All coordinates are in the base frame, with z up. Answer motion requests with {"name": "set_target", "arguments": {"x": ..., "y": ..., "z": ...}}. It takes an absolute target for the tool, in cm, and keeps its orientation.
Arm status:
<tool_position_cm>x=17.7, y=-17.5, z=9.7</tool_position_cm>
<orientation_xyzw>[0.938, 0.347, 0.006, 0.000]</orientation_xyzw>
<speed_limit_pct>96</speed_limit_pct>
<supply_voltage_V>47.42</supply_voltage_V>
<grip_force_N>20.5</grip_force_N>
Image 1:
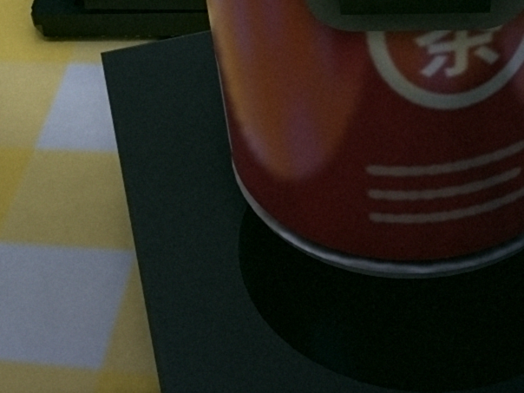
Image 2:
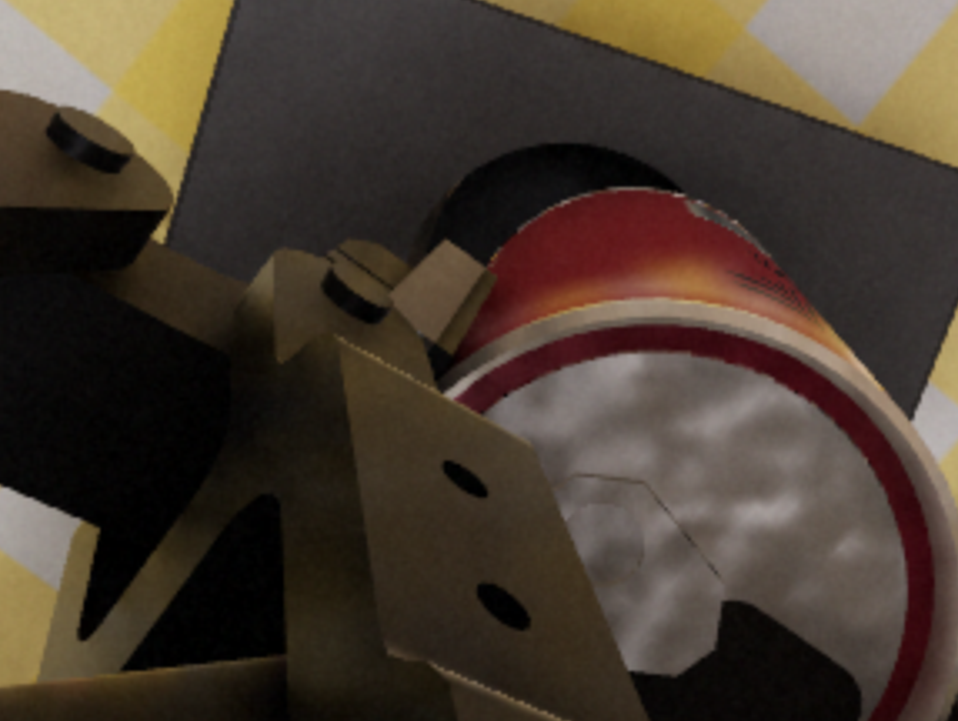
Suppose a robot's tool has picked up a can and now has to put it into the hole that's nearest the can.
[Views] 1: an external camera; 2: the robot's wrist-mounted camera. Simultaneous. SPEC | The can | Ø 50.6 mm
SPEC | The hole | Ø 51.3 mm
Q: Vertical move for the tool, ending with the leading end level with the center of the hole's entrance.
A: {"name": "set_target", "arguments": {"x": 17.7, "y": -17.5, "z": 8.9}}
